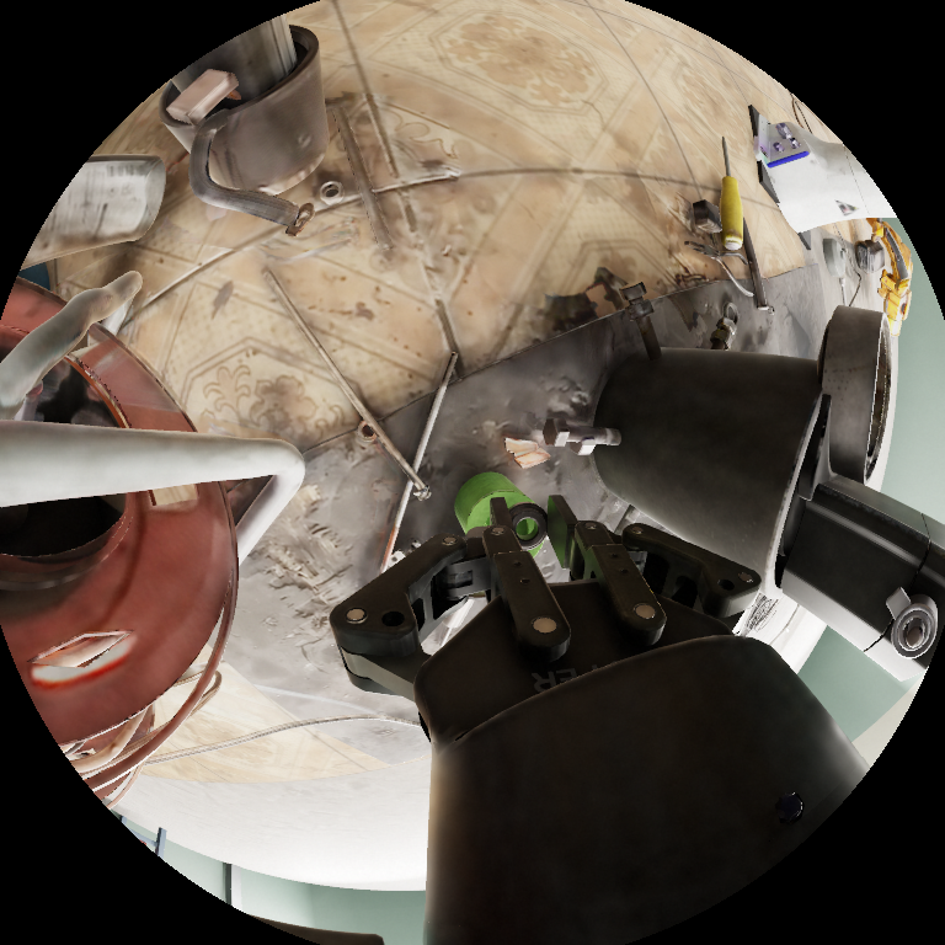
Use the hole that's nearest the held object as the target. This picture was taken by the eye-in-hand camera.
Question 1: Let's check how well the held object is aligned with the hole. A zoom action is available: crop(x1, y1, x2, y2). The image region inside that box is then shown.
crop(450, 440, 590, 580)
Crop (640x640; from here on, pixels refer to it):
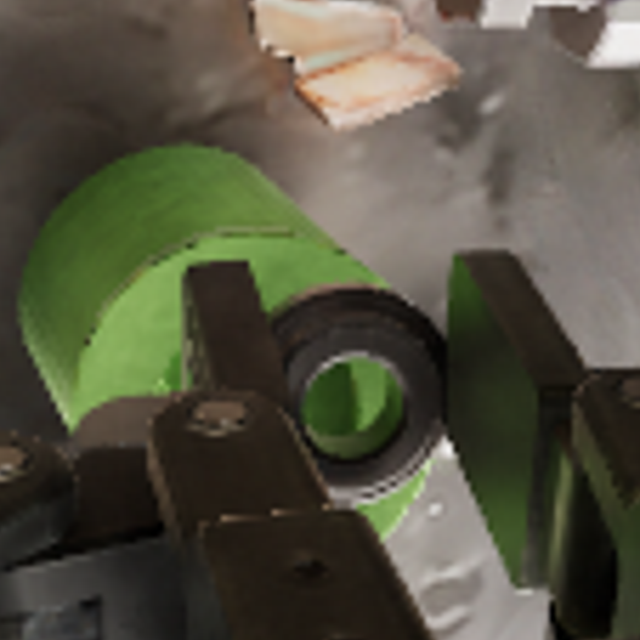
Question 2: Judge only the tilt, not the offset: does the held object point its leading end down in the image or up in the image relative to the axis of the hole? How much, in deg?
4 deg up
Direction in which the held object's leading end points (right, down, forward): [-0.02, -0.07, 1.00]
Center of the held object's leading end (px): (338, 388)
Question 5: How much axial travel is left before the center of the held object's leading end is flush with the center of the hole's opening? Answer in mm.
Unclear when looking along the axis: roughly 10 to 31 mm. A side view would settle it.
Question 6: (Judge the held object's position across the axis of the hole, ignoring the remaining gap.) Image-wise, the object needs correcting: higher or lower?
Lower
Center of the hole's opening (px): (256, 417)
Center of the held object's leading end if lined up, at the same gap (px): (265, 438)
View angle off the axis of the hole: 11 deg
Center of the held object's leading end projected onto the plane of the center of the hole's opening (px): (325, 370)
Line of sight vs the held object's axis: 16 deg
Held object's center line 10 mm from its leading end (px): (354, 408)
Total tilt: 5 deg
